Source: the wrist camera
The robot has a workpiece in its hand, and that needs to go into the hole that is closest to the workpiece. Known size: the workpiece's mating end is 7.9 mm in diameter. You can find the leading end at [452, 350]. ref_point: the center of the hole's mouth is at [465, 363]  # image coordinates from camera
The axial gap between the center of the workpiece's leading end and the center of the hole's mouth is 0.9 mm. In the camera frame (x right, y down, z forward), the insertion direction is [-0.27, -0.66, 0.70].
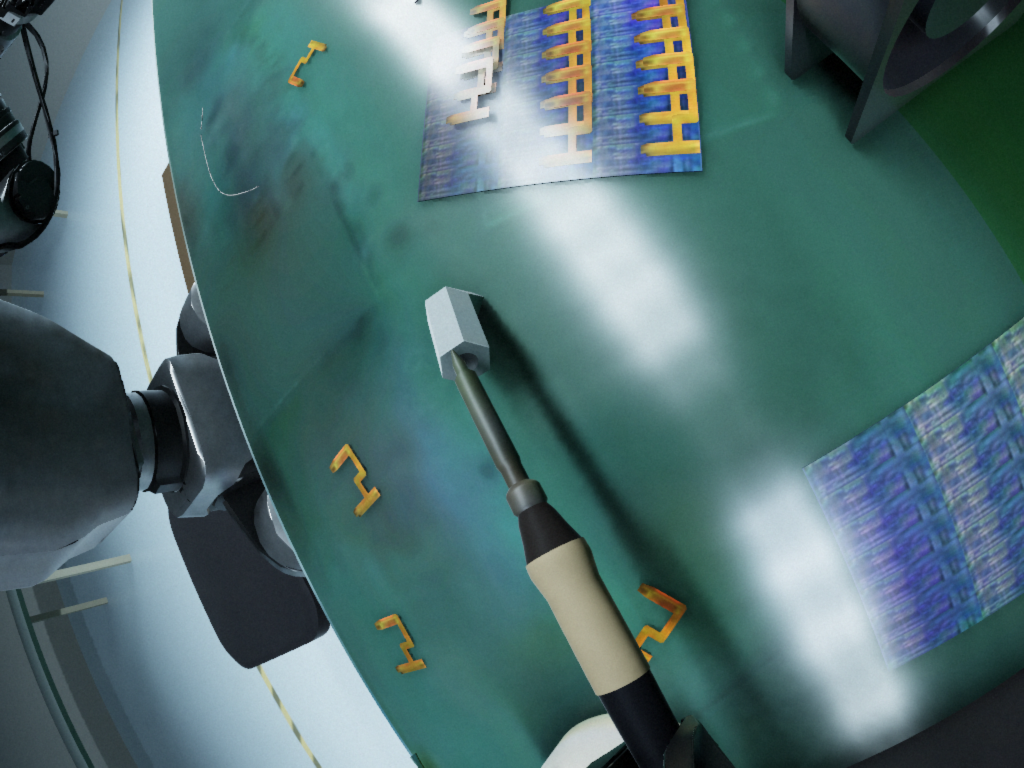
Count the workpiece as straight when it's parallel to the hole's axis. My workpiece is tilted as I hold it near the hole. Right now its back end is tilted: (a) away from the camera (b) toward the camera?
a
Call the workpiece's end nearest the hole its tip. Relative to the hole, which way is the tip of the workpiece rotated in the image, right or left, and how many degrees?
Left, 7.7 degrees
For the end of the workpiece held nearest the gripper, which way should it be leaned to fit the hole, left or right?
left
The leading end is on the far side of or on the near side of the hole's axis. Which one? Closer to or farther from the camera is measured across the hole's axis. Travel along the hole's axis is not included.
near side
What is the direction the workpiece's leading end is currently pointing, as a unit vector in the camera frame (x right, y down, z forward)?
[-0.43, -0.79, 0.43]
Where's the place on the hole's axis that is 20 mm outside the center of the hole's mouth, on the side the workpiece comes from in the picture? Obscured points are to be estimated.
[478, 400]
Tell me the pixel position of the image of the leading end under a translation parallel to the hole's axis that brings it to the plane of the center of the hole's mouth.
[451, 349]
